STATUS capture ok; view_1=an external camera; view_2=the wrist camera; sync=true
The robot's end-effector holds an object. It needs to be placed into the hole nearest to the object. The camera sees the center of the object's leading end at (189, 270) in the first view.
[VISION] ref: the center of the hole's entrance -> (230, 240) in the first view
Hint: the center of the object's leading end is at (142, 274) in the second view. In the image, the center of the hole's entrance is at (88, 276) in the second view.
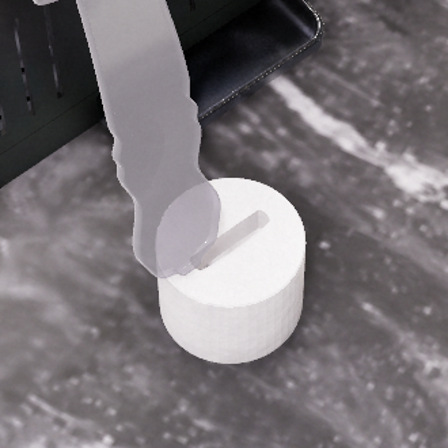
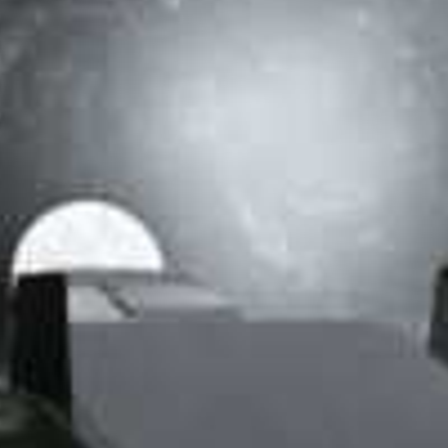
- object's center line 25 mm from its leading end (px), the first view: (175, 210)
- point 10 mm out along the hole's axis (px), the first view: (230, 221)
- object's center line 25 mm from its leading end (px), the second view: (153, 285)
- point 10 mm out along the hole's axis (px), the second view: (91, 272)
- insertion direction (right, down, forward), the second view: [0.00, 0.20, 0.98]
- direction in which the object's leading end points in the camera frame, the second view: [0.01, -0.02, 1.00]
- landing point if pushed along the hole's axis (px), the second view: (142, 275)
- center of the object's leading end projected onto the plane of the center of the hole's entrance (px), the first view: (189, 271)
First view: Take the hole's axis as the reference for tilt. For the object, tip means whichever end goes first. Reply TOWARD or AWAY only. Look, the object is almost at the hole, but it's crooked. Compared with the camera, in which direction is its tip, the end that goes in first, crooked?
TOWARD
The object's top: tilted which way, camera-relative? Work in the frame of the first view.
Away from the camera.
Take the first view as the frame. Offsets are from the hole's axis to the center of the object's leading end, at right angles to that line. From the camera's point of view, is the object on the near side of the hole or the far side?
The near side.
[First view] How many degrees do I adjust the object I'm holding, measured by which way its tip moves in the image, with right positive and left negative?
-7.0°
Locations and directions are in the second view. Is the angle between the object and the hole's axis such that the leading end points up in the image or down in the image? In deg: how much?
12.5 degrees up
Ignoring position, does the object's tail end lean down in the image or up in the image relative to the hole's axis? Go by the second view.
down
